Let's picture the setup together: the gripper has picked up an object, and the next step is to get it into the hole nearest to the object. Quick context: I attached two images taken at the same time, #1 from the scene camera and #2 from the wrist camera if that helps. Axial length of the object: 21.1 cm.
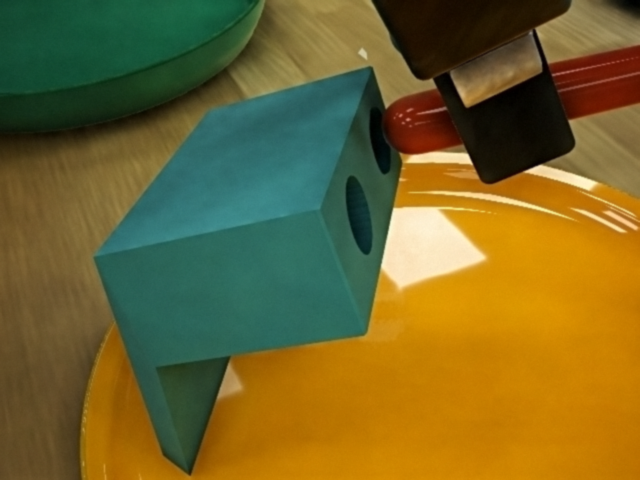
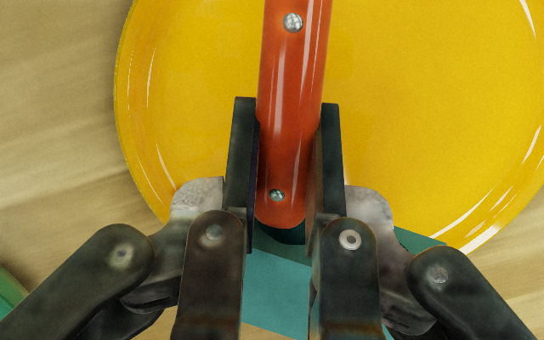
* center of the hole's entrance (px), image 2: [286, 223]
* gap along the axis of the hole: 0.4 mm
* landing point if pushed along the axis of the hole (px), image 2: [277, 222]
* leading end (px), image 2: [277, 222]
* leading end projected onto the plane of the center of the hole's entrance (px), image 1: [380, 132]
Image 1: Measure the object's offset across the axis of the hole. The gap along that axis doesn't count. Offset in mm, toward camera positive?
-2.4 mm
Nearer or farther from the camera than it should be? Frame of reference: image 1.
farther
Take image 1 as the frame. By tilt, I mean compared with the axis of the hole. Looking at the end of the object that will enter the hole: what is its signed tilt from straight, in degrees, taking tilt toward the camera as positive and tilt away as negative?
13°
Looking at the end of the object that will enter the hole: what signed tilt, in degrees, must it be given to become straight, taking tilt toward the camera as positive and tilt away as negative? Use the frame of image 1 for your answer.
-13°
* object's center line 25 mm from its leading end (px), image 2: [283, 158]
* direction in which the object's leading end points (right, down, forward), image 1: [-0.97, 0.21, 0.10]
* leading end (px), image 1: [382, 131]
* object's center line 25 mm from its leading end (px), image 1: [489, 107]
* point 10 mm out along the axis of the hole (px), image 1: [422, 130]
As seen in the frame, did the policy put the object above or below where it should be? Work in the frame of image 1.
Above
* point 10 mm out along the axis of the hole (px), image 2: [295, 204]
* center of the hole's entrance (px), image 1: [380, 140]
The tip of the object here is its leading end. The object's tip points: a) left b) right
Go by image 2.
b
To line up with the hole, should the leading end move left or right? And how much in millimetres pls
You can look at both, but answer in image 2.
2.8 mm right
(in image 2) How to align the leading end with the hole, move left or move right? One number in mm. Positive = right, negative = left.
2.8
